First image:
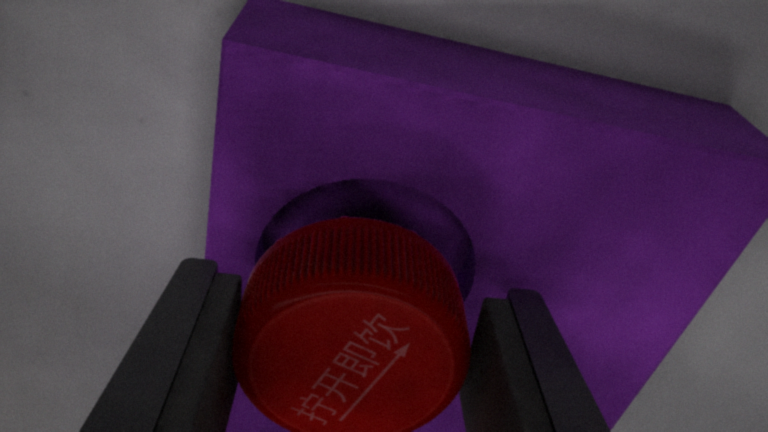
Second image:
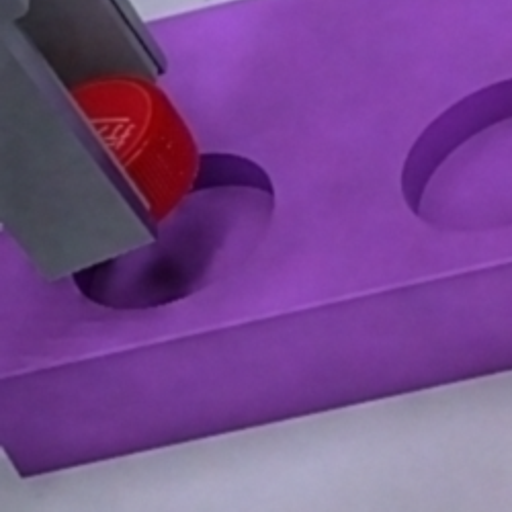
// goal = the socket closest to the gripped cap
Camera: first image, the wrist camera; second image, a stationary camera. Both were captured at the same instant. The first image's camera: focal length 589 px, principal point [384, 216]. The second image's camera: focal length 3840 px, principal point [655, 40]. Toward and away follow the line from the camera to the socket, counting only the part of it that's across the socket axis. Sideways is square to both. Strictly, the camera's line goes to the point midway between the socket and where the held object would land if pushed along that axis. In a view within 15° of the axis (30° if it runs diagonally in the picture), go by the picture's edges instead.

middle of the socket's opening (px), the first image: [365, 272]
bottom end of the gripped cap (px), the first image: [353, 305]
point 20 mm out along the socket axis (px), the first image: [363, 370]
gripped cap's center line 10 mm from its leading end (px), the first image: [352, 358]
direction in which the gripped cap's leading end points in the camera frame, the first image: [-0.02, -0.52, 0.85]
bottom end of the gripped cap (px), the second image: [116, 191]
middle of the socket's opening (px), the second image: [172, 229]
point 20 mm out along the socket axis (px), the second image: [122, 141]
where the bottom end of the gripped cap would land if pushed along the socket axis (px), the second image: [147, 245]
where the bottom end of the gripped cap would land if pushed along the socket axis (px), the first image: [356, 251]
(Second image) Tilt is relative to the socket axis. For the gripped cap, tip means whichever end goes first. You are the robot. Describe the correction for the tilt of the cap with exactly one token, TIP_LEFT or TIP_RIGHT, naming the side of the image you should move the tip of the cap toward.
TIP_LEFT
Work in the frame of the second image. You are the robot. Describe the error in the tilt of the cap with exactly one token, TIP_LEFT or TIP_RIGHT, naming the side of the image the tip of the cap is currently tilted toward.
TIP_RIGHT
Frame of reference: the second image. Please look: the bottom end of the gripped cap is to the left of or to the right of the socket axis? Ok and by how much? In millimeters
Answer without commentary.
left, 4.7 mm
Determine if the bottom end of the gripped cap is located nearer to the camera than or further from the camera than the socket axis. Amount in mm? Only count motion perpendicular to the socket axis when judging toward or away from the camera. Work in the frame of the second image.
nearer, 0.4 mm
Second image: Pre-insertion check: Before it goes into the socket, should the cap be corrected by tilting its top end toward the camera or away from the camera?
Its top end should be tilted 2° toward the camera.
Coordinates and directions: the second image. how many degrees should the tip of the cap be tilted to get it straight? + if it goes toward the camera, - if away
-2°
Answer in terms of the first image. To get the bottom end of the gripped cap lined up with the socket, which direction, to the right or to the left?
right
